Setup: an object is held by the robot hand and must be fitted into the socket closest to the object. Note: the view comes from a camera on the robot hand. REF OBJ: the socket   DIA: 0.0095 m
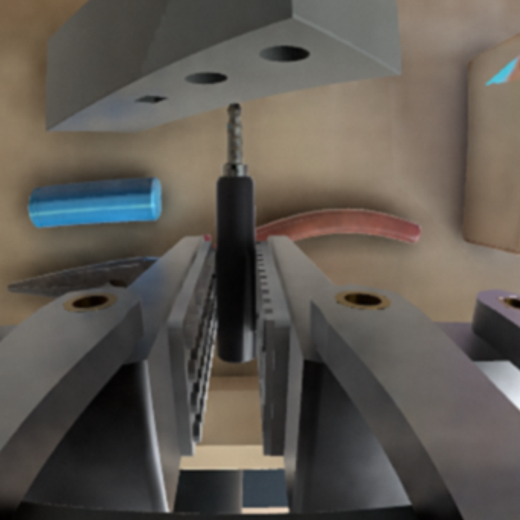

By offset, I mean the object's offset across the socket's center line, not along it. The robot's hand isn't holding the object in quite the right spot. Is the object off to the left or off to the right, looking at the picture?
It's off to the right.
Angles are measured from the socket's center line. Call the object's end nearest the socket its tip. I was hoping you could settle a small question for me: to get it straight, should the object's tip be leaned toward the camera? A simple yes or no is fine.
No
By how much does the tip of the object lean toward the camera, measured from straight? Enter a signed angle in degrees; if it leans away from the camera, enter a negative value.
4°
